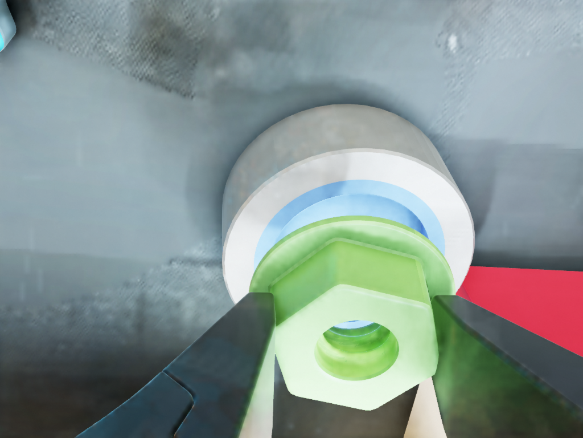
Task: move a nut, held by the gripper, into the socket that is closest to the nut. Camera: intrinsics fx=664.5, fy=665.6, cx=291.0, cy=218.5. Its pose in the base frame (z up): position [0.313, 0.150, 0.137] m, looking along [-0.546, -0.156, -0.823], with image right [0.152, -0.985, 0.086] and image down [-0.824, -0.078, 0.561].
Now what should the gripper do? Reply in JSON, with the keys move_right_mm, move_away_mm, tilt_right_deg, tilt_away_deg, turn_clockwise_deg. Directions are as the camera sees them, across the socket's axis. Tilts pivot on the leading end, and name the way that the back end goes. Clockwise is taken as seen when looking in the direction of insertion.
{"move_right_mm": 1.5, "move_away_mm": 17.7, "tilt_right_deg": 5, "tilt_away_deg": 1, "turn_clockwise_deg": 0}
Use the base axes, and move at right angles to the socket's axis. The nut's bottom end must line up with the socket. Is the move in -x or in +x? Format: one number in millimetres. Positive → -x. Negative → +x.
15.8
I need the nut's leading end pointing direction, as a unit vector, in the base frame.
[0.02, -0.08, -1.00]
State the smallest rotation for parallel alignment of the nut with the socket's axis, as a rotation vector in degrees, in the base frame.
[5, 1, 0]
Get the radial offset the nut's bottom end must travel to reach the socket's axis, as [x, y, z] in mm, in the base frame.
[-15.8, -8.2, 0.0]
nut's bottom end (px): (350, 297)
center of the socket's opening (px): (349, 262)
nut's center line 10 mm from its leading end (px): (355, 340)
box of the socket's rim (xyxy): [269, 193, 429, 322]
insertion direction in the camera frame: [-0.09, -0.56, 0.82]
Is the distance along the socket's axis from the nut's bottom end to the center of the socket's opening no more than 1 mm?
no
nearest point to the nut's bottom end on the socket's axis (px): (376, 365)
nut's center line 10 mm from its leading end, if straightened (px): (360, 340)
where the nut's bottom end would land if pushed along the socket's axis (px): (326, 199)
